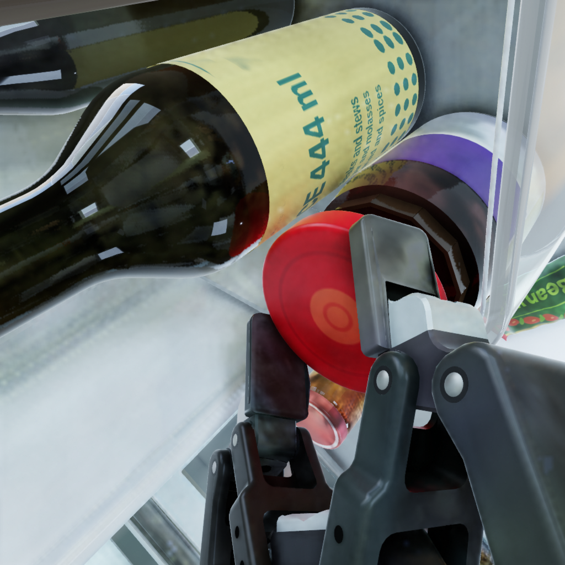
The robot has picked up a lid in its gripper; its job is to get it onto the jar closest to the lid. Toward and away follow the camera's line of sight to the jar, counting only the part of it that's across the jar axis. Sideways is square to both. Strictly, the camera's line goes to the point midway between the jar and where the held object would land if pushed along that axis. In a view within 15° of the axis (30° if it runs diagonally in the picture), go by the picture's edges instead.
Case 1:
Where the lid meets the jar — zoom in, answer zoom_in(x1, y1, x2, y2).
zoom_in(240, 150, 520, 430)
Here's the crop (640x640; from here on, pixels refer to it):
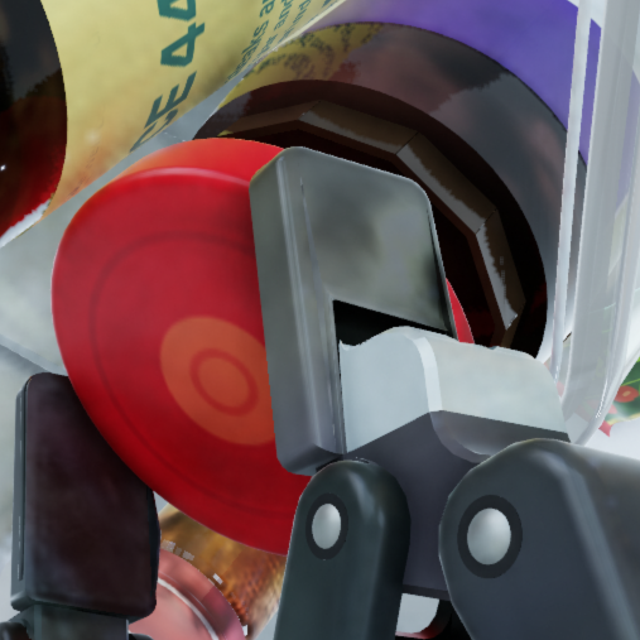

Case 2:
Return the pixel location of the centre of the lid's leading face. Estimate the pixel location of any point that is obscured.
(262, 342)

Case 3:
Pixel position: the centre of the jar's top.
(317, 293)

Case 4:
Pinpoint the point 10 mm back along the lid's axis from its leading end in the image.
(226, 378)

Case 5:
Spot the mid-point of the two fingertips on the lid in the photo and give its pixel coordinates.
(180, 265)

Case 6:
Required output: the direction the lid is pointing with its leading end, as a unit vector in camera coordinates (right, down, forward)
[0.59, -0.48, 0.65]

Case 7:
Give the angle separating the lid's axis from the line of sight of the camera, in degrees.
45 deg

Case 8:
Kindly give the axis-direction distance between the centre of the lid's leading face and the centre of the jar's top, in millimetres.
15.4 mm

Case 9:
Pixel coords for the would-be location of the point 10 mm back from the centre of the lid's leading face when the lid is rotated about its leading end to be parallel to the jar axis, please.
(224, 380)

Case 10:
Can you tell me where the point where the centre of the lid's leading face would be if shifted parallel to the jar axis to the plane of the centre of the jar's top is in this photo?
(314, 289)

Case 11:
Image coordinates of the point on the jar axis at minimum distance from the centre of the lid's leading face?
(265, 346)

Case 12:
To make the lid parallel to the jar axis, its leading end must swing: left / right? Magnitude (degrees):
0 deg

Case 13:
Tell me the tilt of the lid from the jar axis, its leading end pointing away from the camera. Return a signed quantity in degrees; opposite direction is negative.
4

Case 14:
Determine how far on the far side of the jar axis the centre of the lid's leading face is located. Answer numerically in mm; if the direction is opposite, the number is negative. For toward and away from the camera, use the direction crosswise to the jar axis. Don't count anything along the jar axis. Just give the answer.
-0.1

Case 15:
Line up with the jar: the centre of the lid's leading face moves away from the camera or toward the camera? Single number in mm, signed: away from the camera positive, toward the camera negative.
0.1
